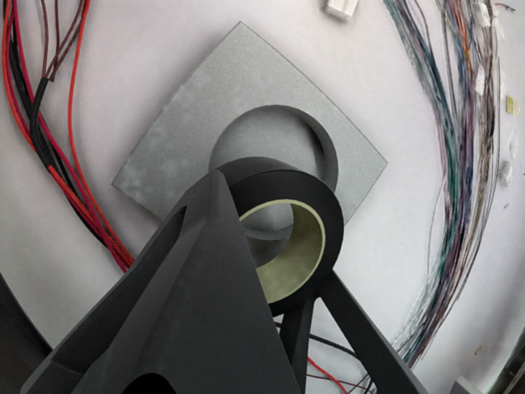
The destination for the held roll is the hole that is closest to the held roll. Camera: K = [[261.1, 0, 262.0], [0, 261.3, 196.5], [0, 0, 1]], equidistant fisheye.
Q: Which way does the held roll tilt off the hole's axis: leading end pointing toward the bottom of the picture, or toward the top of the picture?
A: Up

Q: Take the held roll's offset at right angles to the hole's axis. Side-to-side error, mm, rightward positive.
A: -15.6 mm

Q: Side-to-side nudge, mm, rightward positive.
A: 15.6 mm

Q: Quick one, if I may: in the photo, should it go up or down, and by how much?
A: Up, 18.9 mm

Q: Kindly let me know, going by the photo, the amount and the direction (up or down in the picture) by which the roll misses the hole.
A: Down, 18.9 mm

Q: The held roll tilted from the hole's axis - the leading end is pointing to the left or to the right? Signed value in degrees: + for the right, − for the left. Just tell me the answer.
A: -8.7

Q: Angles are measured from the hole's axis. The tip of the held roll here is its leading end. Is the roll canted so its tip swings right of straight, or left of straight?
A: Left

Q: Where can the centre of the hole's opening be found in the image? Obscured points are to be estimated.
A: (278, 174)

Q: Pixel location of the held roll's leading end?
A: (251, 230)

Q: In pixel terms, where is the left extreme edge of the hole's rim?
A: (207, 177)

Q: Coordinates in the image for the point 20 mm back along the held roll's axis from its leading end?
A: (273, 256)

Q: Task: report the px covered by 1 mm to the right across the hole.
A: 2.2

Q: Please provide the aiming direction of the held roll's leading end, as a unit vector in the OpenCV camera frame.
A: [-0.40, -0.32, 0.86]

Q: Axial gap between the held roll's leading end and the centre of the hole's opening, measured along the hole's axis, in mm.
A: 14.8 mm

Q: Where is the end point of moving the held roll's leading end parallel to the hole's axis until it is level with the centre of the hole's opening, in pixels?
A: (243, 218)
